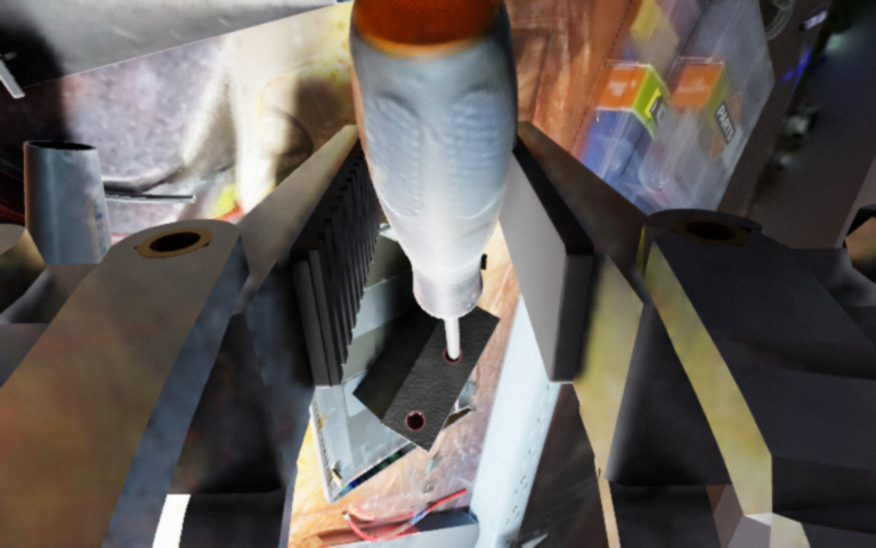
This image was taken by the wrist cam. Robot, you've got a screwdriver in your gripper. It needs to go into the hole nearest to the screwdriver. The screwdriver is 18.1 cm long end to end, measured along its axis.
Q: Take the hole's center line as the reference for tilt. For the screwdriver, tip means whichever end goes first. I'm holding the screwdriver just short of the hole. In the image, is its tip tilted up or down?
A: Down

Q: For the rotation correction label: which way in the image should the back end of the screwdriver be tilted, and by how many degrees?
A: Right, 3°

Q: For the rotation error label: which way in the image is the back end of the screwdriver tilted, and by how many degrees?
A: Left, 3°

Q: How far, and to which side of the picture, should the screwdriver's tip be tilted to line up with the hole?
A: 3° to the left

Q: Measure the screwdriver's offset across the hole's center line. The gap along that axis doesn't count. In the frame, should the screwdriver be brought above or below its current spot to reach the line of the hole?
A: Above
